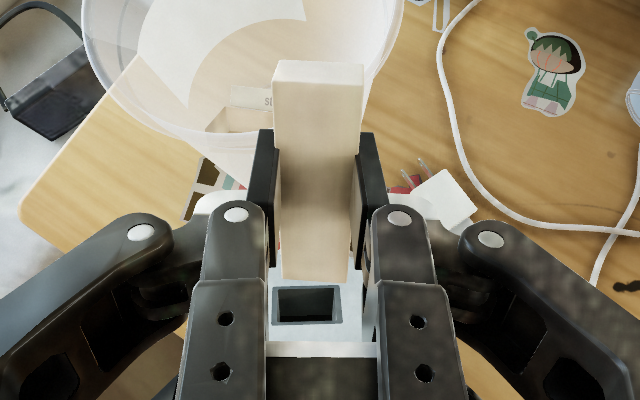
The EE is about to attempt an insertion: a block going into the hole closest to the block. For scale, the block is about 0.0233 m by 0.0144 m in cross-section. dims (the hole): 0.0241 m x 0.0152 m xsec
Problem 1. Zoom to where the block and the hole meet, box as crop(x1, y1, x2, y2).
crop(100, 0, 460, 360)
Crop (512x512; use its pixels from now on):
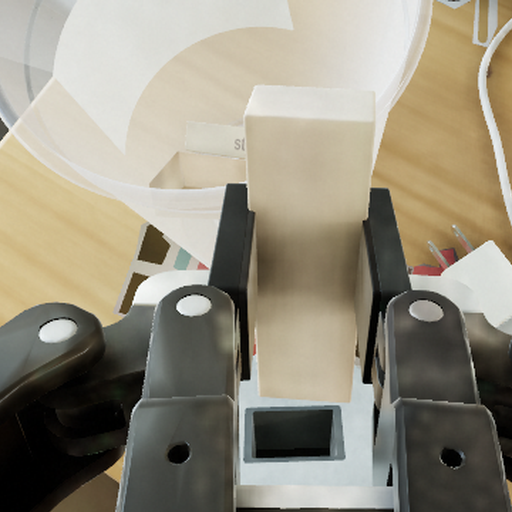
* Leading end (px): [306, 379]
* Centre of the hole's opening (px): [293, 433]
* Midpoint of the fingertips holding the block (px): [306, 226]
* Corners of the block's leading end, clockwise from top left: [265, 356], [352, 362], [350, 404], [258, 397]
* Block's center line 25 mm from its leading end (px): [308, 307]
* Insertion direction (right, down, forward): [-0.03, 0.69, 0.72]
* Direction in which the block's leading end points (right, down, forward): [-0.02, 0.77, 0.63]
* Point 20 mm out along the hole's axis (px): [294, 394]
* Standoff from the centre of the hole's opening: 26.0 mm
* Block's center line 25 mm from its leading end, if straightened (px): [308, 317]
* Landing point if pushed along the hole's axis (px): [304, 431]
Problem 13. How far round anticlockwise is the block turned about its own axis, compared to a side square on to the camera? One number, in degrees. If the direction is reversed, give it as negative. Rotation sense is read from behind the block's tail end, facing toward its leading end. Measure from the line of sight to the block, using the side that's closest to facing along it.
-4
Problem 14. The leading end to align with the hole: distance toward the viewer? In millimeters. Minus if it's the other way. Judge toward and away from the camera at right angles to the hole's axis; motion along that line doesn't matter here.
0.6
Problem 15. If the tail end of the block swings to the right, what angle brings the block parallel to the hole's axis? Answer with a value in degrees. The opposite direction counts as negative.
0
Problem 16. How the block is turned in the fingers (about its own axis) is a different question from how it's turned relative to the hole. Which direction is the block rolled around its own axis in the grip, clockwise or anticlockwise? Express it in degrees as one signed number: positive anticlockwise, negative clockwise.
-5
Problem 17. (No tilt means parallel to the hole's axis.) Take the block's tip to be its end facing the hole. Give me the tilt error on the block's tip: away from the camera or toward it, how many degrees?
Toward the camera, 7°
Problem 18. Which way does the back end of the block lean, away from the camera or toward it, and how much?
Away from the camera, 7 degrees.
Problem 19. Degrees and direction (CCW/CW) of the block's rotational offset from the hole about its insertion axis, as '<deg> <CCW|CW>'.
7 CW
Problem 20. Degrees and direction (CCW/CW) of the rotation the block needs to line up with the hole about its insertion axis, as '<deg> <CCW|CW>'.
7 CCW
